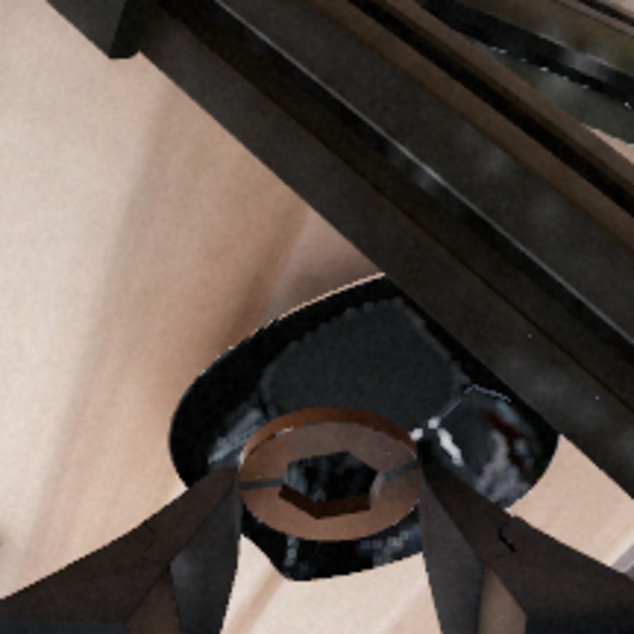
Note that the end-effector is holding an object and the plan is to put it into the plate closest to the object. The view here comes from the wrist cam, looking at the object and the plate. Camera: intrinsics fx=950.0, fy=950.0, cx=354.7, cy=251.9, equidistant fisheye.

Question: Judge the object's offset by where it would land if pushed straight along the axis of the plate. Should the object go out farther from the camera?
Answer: Yes

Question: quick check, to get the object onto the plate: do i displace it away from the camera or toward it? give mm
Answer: away from the camera, 19.3 mm

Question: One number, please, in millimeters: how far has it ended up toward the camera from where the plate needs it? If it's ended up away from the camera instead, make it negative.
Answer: +19.3 mm

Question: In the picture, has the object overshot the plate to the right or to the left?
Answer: It has overshot to the left.

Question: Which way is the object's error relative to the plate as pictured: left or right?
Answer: Left
